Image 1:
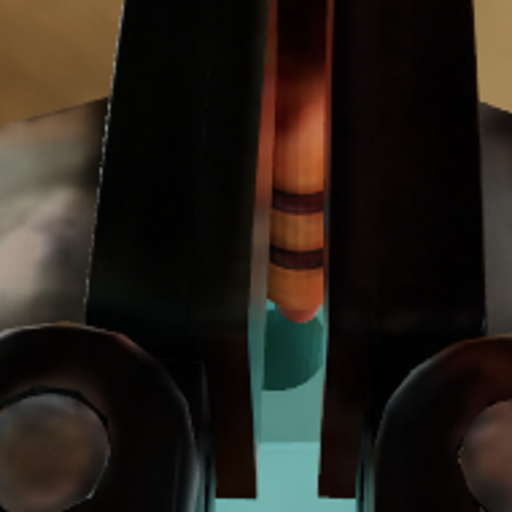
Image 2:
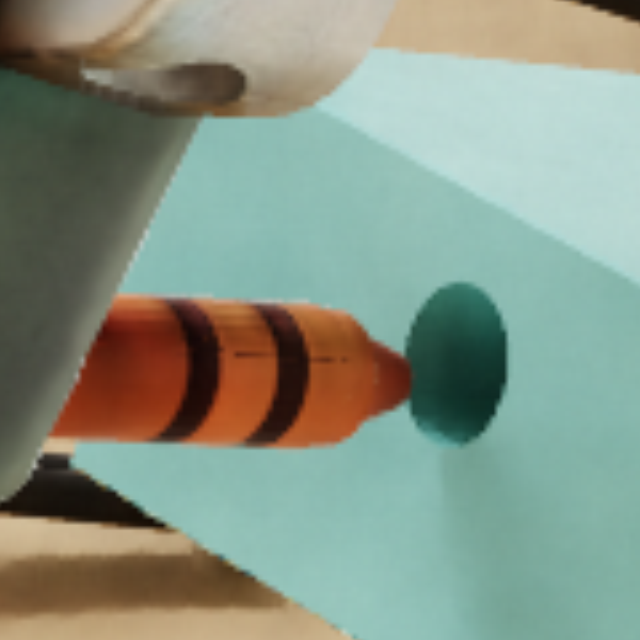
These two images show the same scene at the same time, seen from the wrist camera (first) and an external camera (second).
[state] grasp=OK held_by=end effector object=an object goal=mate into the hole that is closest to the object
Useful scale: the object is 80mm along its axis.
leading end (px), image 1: [299, 308]
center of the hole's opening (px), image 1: [272, 342]
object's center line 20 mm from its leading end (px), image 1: [301, 142]
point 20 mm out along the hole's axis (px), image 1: [288, 179]
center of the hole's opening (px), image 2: [455, 365]
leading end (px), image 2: [396, 380]
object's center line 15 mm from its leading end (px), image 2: [196, 371]
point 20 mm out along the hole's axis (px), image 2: [173, 345]
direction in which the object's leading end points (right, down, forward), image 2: [0.70, 0.07, 0.71]
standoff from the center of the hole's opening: 2 mm
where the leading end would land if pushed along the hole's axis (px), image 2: [423, 382]
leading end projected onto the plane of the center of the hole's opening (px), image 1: [297, 323]
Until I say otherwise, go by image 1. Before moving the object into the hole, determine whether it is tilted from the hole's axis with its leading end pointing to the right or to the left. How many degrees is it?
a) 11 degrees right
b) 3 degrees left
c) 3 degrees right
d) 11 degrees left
c
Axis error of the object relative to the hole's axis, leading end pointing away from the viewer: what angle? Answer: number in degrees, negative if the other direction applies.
1
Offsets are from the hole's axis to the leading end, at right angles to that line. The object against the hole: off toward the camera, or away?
away
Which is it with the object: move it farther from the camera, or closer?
Move it closer to the camera, 2 mm.
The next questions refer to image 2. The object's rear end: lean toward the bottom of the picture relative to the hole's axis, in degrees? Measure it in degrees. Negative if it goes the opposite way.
1
